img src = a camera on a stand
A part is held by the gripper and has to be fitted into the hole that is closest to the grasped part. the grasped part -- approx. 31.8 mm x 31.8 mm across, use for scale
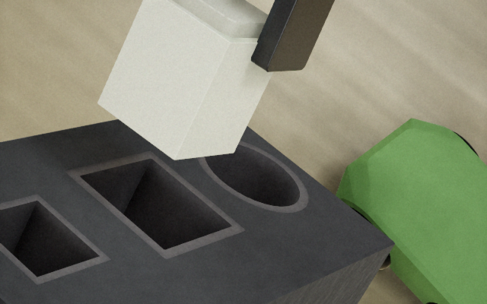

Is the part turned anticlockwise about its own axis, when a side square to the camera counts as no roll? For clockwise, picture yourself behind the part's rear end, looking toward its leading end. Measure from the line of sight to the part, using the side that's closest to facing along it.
no
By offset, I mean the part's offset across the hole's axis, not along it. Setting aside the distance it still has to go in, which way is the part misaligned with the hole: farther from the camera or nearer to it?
Nearer
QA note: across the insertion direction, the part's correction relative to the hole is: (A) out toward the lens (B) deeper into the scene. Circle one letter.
B
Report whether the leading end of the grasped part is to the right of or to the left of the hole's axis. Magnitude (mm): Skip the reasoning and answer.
left, 7.6 mm
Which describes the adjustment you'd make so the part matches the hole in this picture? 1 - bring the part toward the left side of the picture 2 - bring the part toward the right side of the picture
2
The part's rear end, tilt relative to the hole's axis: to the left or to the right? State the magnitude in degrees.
left, 2°
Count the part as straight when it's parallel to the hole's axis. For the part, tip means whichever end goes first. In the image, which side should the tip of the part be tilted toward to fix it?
Left
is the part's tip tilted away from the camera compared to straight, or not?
no
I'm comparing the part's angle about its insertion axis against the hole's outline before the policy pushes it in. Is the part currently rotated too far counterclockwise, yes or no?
No.
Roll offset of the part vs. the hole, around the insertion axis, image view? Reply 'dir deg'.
cw 2
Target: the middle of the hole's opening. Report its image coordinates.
(157, 201)
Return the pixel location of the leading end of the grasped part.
(166, 128)
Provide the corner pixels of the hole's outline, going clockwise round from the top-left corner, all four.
(79, 176), (151, 158), (232, 226), (164, 250)
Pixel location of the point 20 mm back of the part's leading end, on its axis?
(193, 70)
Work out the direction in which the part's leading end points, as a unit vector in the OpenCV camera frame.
[-0.42, 0.85, 0.33]
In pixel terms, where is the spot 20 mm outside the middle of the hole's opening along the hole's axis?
(184, 149)
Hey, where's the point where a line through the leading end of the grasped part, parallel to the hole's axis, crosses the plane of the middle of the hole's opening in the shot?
(133, 194)
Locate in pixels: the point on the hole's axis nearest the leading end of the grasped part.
(190, 137)
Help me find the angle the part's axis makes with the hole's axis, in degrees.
6°
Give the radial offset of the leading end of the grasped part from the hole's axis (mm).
8.1 mm
